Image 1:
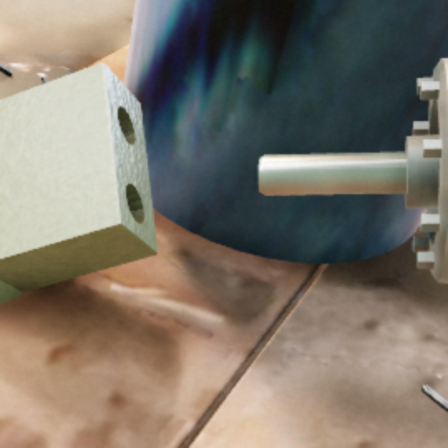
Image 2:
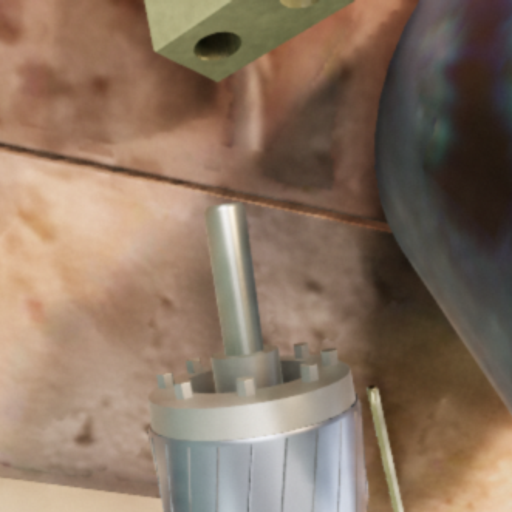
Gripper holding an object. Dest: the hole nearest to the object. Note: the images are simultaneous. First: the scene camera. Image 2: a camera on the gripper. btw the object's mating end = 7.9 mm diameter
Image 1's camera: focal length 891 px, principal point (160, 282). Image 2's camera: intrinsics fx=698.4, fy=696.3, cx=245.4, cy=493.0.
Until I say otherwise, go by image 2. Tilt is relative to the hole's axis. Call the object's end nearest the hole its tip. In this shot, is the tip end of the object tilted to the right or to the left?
It's tilted to the right.

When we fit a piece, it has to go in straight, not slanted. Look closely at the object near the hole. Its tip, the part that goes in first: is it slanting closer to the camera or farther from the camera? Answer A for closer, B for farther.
A

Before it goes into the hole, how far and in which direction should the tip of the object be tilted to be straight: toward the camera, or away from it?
16° away from the camera

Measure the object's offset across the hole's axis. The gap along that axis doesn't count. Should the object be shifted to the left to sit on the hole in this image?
No

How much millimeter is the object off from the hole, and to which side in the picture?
4.2 mm to the left
